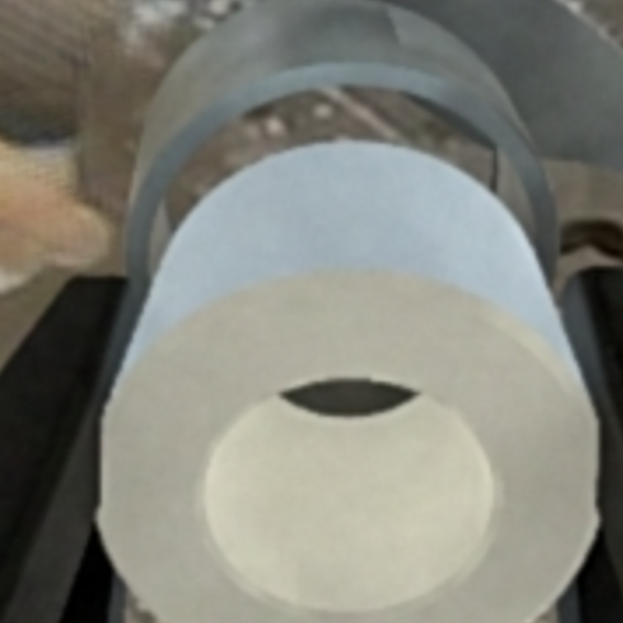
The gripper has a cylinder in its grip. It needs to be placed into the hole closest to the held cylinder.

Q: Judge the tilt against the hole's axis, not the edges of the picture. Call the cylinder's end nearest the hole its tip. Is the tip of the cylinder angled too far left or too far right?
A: Too far right
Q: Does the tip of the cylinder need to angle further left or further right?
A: Further left
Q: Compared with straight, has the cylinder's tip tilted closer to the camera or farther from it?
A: Farther from the camera.
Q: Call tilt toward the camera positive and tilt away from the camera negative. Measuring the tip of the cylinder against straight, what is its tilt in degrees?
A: -7°
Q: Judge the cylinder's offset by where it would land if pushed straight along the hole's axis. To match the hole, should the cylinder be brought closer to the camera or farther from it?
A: Closer
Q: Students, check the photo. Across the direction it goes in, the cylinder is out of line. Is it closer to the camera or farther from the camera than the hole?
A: Farther
